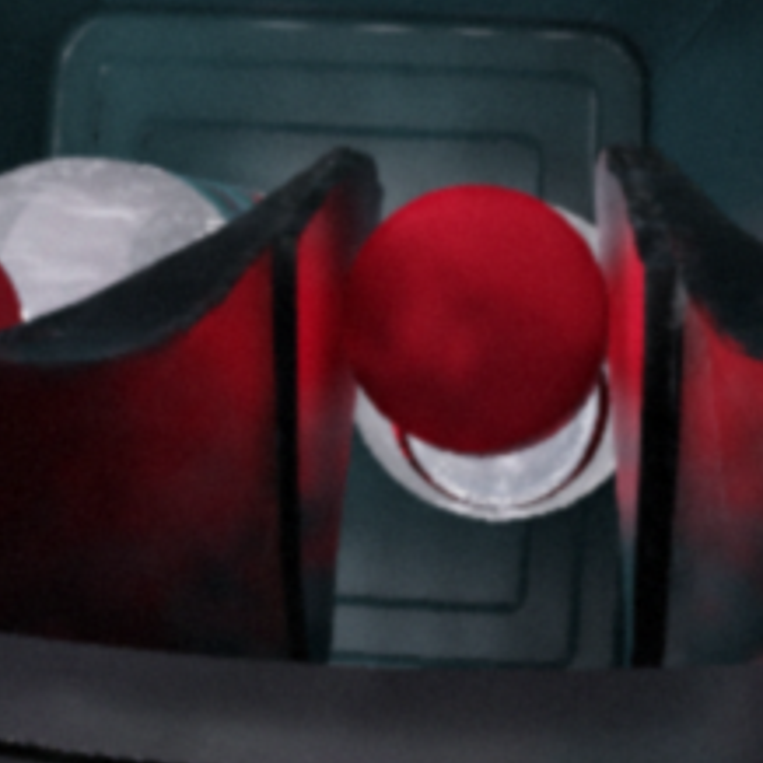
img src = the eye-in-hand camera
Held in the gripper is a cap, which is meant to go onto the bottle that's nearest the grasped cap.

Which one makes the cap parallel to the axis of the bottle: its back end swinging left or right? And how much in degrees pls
Right, 4°
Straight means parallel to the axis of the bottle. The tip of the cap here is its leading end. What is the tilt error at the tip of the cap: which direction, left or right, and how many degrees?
Right, 4°
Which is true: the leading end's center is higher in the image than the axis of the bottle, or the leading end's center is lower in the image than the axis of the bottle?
Higher
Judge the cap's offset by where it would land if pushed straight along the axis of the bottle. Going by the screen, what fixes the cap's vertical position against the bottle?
Bring it lower
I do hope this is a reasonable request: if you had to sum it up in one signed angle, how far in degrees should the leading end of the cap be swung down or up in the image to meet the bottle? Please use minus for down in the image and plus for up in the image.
+13°
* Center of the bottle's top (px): (498, 416)
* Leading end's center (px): (482, 330)
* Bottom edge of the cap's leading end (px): (481, 458)
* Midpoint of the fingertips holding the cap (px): (482, 121)
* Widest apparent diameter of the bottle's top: 190 px
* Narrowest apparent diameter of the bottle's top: 185 px
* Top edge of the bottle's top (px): (498, 321)
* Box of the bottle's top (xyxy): [403, 322, 592, 507]
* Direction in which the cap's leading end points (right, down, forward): [0.00, 0.27, 0.96]
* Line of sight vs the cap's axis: 10°
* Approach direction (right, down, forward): [-0.07, 0.05, 1.00]
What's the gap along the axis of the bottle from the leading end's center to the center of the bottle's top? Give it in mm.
Hard to tell when looking along the axis: about 3 to 18 mm. A look from the side would settle it.
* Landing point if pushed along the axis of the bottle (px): (483, 327)
